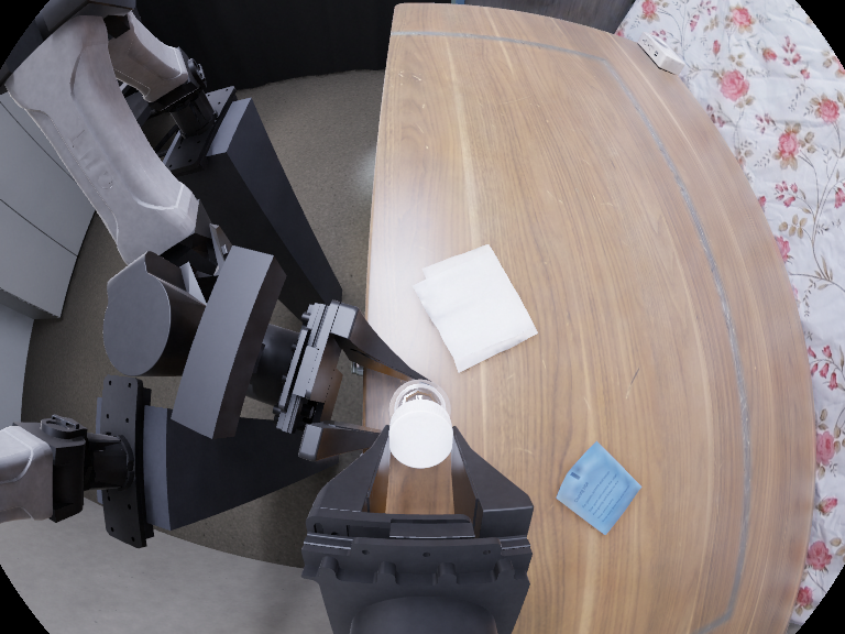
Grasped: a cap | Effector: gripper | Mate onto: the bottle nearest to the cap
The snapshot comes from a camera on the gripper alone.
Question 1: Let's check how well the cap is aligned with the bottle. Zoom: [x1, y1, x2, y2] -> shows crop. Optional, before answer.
[340, 350, 490, 500]
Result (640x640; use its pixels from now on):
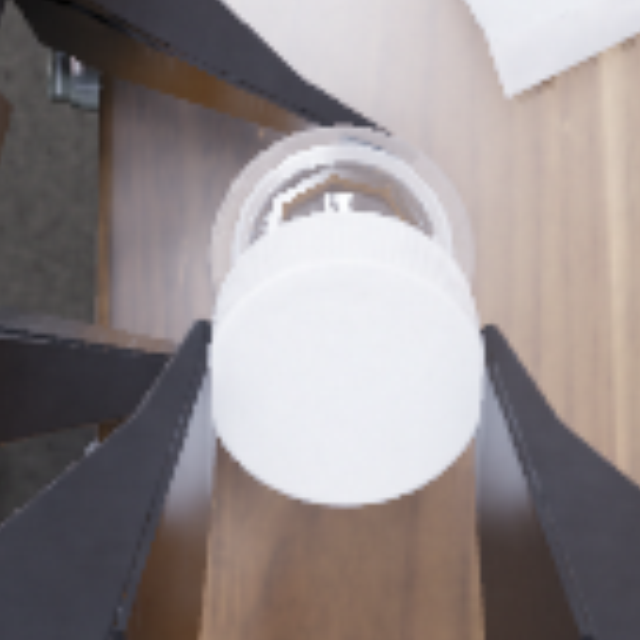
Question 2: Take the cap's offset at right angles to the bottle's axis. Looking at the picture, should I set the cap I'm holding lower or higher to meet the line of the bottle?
higher
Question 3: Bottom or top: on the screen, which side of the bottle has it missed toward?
bottom
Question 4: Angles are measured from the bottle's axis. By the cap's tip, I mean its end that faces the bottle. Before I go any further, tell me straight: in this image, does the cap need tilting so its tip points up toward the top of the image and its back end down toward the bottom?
No
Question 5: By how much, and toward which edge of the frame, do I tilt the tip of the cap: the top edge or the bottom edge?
24° toward the bottom edge
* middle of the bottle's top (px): [343, 248]
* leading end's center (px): [345, 331]
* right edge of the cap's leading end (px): [476, 330]
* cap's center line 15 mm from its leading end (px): [346, 379]
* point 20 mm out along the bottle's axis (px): [345, 242]
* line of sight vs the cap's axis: 25 degrees
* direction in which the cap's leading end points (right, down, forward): [-0.01, -0.11, 0.99]
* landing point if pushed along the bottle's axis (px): [343, 330]
